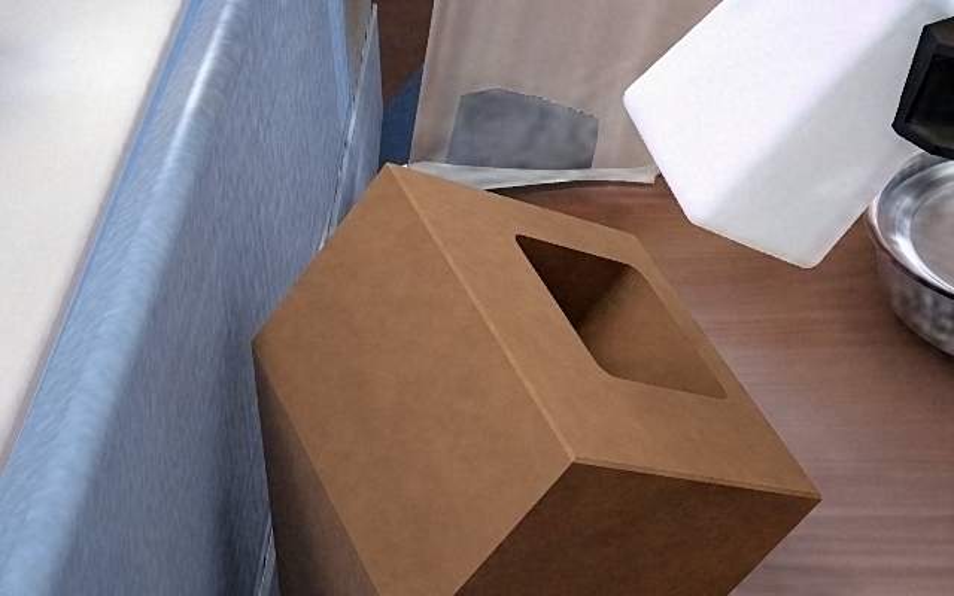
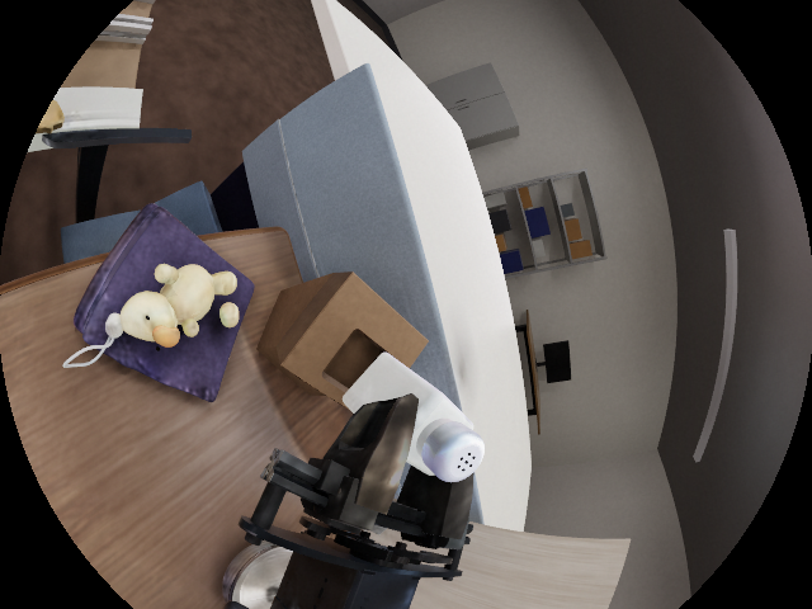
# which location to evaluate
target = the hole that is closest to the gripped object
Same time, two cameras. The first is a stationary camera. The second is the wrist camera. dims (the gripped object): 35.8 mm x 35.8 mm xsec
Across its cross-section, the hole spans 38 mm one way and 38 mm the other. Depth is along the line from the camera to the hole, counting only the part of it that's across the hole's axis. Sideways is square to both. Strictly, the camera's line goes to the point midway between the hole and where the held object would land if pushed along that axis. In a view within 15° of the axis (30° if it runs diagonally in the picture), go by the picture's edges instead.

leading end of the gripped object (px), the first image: (712, 187)
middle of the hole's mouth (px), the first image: (622, 317)
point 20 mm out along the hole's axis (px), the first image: (688, 241)
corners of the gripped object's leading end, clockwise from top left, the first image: (613, 98), (733, 153), (810, 277), (687, 227)
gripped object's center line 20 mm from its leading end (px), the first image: (785, 111)
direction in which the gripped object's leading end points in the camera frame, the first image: [-0.61, 0.66, 0.44]
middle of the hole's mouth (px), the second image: (360, 367)
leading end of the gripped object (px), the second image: (382, 392)
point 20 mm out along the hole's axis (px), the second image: (372, 377)
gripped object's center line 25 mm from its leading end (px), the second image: (402, 409)
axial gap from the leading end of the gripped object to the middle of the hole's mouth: 28.9 mm
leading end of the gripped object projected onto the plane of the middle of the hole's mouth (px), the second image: (364, 376)
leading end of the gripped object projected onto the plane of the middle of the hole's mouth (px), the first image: (617, 297)
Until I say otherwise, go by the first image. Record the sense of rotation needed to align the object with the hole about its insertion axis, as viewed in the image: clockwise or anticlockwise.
anticlockwise
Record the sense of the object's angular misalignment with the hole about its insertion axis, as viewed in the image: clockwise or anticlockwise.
clockwise
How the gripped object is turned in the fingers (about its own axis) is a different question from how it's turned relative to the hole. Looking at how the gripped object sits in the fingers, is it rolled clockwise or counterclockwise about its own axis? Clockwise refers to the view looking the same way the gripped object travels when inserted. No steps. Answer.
clockwise
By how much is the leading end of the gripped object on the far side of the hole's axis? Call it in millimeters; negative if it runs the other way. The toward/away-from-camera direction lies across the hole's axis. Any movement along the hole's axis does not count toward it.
6.0
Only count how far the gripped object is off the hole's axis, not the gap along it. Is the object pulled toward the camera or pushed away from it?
pushed
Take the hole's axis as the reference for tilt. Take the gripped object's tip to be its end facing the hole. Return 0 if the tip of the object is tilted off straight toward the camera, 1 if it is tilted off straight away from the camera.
1
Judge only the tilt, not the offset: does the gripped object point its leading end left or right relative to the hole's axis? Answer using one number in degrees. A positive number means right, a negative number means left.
-3
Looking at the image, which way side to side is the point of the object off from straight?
Left
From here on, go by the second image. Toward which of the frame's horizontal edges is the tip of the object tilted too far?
Toward the bottom edge
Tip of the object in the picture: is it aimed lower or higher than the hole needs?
lower
